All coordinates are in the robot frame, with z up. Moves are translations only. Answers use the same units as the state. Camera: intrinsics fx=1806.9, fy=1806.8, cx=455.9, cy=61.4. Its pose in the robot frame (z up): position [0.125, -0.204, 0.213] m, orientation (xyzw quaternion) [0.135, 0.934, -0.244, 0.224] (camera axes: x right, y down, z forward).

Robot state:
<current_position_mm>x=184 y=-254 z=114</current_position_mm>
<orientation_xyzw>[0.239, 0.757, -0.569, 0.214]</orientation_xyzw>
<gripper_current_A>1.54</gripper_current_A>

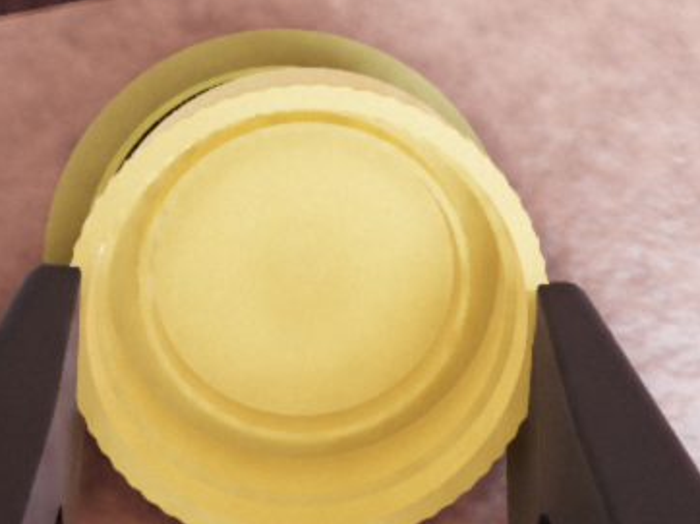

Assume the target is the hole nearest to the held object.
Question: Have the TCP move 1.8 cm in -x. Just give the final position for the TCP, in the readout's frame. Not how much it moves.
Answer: x=166 y=-254 z=114
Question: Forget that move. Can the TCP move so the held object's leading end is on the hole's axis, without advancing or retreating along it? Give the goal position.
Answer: x=186 y=-254 z=115
